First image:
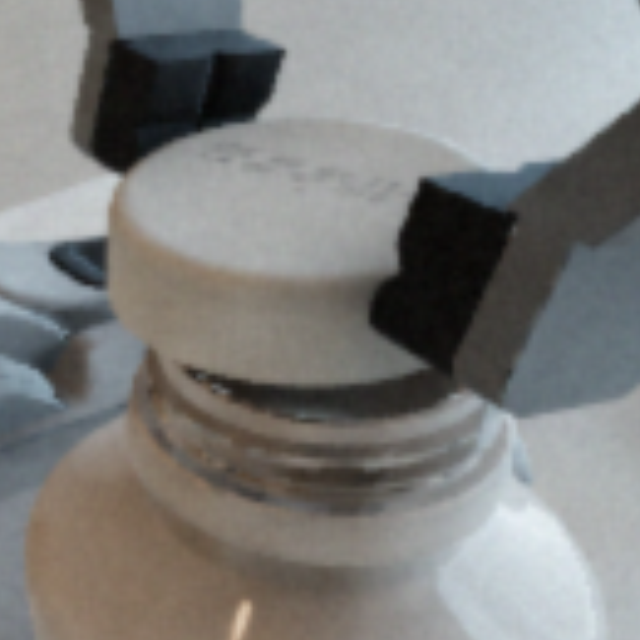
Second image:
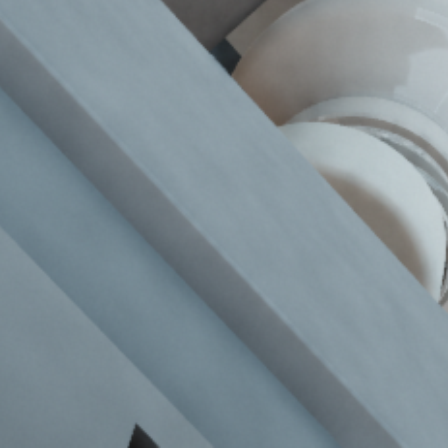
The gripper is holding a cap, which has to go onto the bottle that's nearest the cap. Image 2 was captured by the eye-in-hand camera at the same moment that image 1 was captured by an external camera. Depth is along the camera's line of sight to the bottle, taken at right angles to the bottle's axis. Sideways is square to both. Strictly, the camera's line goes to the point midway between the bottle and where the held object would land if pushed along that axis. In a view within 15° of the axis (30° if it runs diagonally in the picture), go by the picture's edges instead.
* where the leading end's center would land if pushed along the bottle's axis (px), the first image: [282, 307]
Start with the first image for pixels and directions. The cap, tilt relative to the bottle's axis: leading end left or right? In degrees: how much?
right, 1 deg
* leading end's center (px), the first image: [285, 285]
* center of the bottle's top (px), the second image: [349, 252]
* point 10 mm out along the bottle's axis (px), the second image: [340, 285]
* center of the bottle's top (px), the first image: [320, 330]
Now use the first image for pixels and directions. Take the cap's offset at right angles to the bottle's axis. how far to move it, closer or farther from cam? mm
closer, 3.8 mm
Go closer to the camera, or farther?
Closer.
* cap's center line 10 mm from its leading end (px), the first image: [293, 212]
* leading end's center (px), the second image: [321, 237]
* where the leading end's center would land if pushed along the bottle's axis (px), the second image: [325, 228]
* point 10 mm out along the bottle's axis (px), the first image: [332, 257]
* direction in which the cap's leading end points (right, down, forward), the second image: [0.18, -0.29, 0.94]
